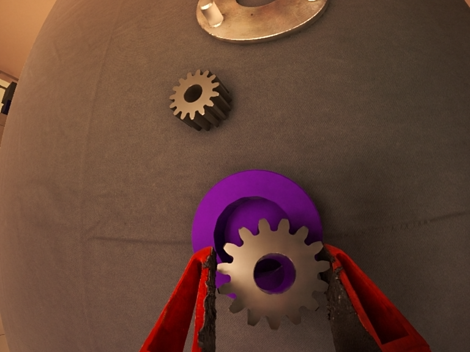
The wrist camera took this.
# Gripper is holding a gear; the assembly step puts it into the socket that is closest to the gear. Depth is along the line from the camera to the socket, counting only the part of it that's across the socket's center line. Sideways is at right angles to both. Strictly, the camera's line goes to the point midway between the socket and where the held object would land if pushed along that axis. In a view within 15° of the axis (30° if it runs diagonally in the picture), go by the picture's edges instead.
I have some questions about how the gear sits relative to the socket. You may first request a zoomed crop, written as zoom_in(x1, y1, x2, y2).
zoom_in(150, 82, 420, 352)
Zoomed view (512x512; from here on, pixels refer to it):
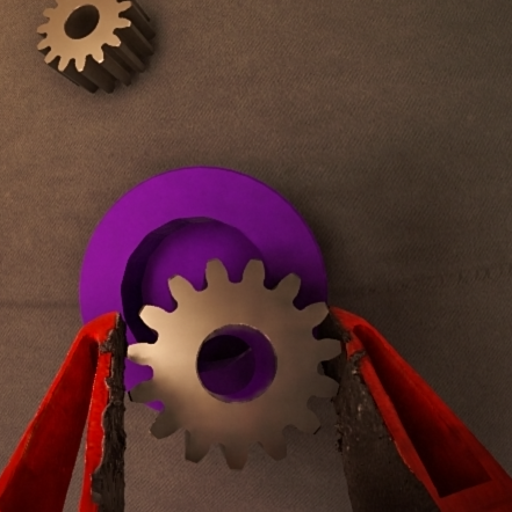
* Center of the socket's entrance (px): [193, 295]
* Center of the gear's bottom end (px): [225, 364]
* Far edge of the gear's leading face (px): [146, 404]
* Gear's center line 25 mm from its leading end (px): [236, 363]
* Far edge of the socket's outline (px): [129, 330]
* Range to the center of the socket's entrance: 12.5 cm
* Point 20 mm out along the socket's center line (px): [169, 300]
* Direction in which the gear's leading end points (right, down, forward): [0.05, 0.40, 0.91]
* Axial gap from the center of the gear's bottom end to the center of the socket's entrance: 10.5 mm
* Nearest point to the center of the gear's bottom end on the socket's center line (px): [181, 297]
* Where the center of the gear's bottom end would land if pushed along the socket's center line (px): [233, 356]
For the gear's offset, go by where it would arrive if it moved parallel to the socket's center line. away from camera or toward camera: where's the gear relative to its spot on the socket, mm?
toward camera, 1.3 mm
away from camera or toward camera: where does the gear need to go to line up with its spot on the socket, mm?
away from camera, 1.3 mm
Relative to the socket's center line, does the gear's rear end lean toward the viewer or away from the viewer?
Toward
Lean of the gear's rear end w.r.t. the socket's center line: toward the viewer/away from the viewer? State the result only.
Toward
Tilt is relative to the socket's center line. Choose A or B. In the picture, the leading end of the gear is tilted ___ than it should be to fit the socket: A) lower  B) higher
A
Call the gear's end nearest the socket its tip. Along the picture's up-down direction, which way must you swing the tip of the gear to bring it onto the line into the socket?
Upward
